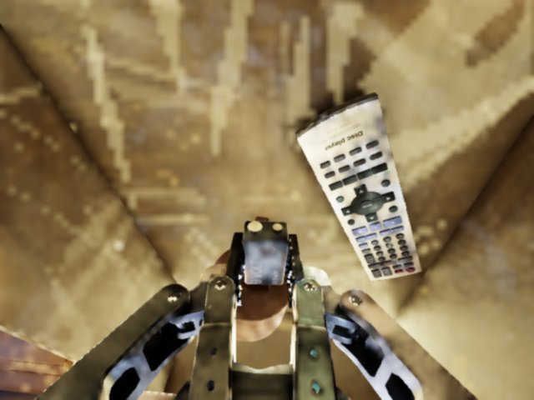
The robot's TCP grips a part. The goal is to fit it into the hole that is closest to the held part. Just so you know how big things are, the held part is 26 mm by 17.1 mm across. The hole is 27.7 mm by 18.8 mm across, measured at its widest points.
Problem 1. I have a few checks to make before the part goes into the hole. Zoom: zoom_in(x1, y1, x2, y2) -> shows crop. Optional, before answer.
zoom_in(220, 200, 340, 320)
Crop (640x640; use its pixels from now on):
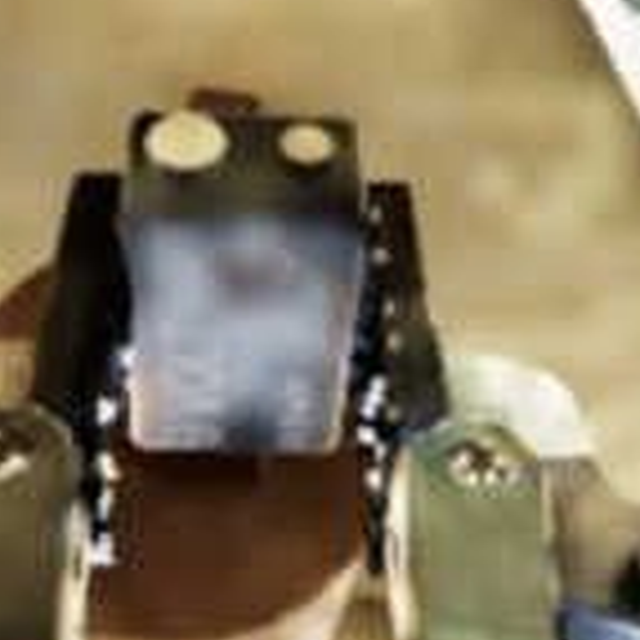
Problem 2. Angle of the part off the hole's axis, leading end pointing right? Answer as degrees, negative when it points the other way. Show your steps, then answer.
Leading end at (235, 396)
30 mm back along its center line: (241, 250)
If it were straight, that would be at (262, 260)
The difference has a component of 22.3 px left
At about 8.67 px/mm, that's 22.3 / 8.67 = 2.6 mm
Its back end leans asin(2.6 / 30) = 5° that way, so its leading end points right
Answer: +5
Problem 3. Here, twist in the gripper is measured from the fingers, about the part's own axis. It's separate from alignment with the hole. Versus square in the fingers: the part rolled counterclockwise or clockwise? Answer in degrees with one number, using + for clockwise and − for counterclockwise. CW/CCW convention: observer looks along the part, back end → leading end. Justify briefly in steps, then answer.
Across its leading end, its midline runs from (137, 393) to (333, 399)
Square in the fingers, that would run from (137, 393) to (333, 399)
So it's rolled about 0°
Answer: 0
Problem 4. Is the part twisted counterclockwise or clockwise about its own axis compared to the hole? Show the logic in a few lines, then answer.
Across its leading end, its midline runs from (137, 393) to (333, 399)
Matched to the hole, that would run from (138, 386) to (333, 407)
So it's rolled about 5° counterclockwise
Answer: Counterclockwise
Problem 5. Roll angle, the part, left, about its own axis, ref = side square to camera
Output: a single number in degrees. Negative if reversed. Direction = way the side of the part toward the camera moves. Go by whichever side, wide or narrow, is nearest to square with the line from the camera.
-1
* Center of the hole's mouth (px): (174, 407)
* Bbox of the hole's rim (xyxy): [59, 334, 280, 488]
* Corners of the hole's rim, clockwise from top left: (89, 334), (280, 363), (268, 488), (59, 456)
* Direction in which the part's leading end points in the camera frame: [-0.03, 0.78, 0.63]
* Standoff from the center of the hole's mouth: 8.5 mm
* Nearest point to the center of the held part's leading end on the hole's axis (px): (179, 374)
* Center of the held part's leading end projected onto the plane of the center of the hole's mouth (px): (228, 429)
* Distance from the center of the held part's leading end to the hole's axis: 8.0 mm
